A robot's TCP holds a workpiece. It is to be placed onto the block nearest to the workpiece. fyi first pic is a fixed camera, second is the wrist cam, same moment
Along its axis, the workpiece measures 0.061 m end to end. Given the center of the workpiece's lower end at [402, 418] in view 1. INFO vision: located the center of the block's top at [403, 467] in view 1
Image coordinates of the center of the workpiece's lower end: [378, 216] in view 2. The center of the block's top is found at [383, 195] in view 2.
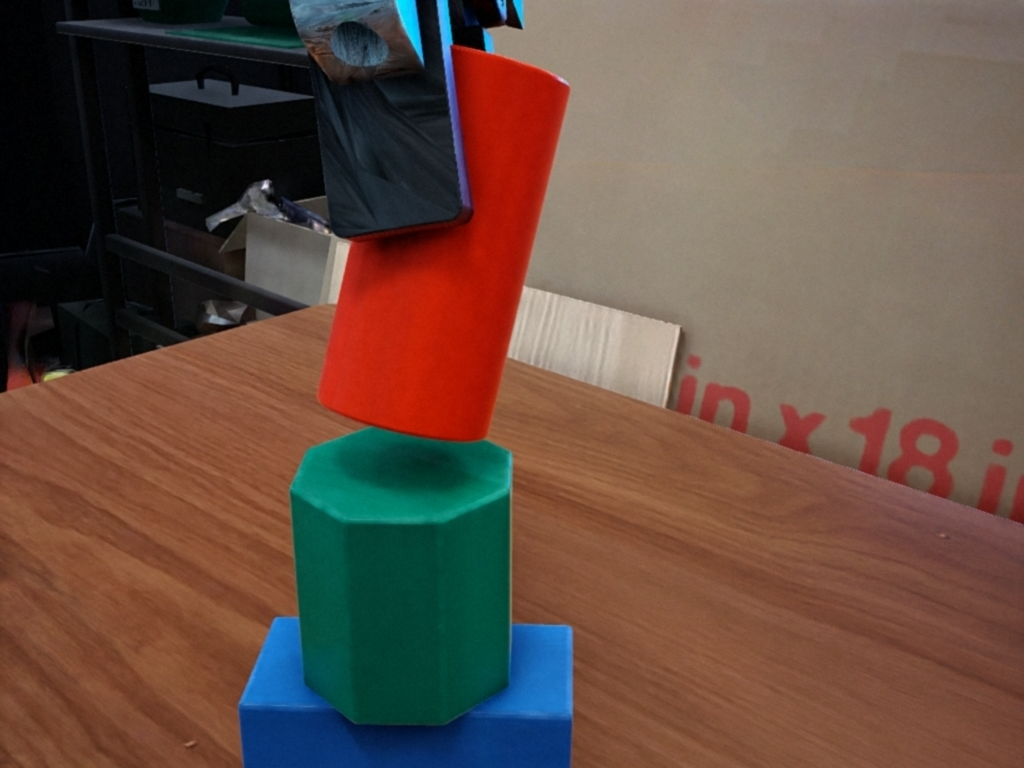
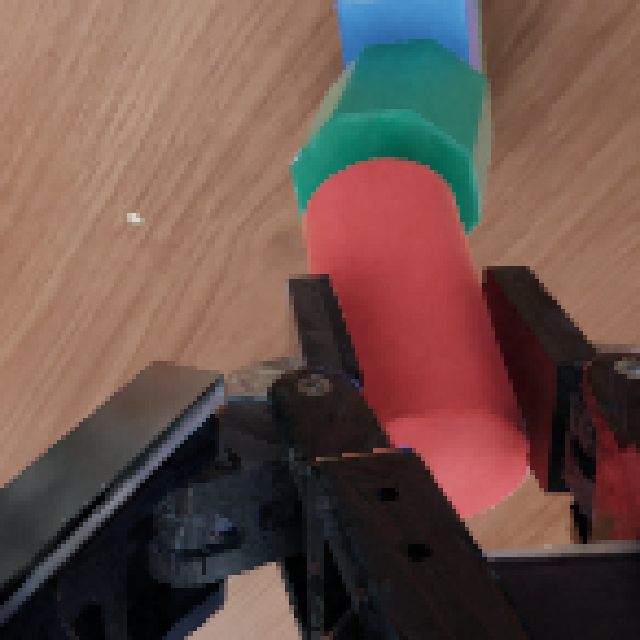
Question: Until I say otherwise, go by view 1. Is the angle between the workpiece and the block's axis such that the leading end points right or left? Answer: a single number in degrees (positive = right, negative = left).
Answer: -14.8
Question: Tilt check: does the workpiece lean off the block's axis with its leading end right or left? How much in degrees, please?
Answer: 14.8° left
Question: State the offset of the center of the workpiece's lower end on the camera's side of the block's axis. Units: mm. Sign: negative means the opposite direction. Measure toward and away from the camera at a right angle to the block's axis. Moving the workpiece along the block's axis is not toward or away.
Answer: 0
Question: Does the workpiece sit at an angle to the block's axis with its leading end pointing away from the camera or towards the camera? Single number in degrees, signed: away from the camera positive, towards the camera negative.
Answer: -12.9
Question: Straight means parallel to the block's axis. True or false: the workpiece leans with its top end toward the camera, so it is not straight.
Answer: False
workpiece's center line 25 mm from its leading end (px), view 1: [435, 275]
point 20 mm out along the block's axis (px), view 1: [399, 359]
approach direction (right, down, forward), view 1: [0.00, 0.93, 0.37]
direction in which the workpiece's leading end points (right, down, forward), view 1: [-0.23, 0.96, 0.12]
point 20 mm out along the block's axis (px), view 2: [368, 245]
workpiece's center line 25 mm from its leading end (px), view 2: [398, 306]
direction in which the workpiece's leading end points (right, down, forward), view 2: [-0.03, -0.67, 0.74]
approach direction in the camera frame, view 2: [0.27, -0.52, 0.81]
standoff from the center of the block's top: 9 mm
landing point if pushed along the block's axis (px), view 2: [384, 195]
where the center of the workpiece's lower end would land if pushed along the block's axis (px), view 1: [403, 466]
